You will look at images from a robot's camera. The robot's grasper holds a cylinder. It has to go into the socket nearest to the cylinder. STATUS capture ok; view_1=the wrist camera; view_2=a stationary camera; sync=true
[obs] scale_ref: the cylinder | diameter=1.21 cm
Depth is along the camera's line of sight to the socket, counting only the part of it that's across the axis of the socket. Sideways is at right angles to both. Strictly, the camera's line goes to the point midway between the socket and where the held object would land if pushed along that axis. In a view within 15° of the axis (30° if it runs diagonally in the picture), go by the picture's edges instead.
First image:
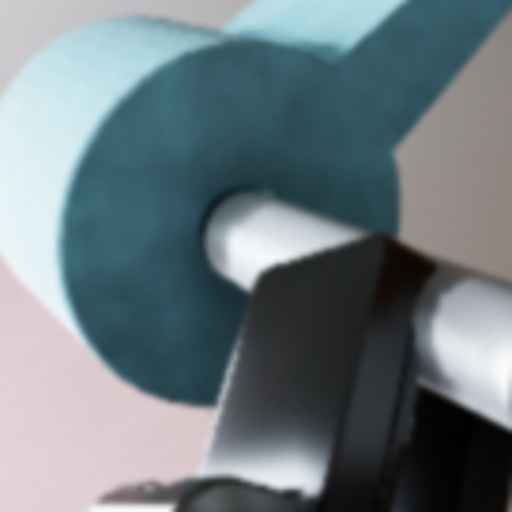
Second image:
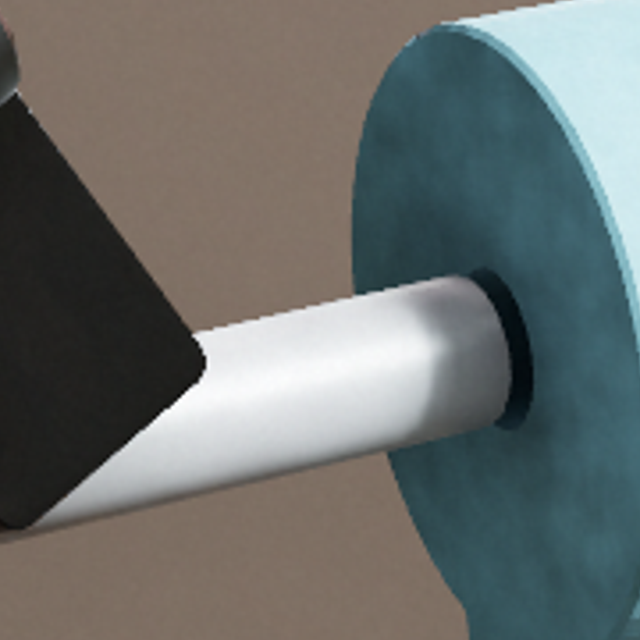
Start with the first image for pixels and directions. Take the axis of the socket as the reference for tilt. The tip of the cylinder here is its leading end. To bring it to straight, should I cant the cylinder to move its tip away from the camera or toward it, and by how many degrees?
Tip toward the camera, 4°

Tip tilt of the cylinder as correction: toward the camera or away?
As correction, the tip should be tilted 4° toward the camera.
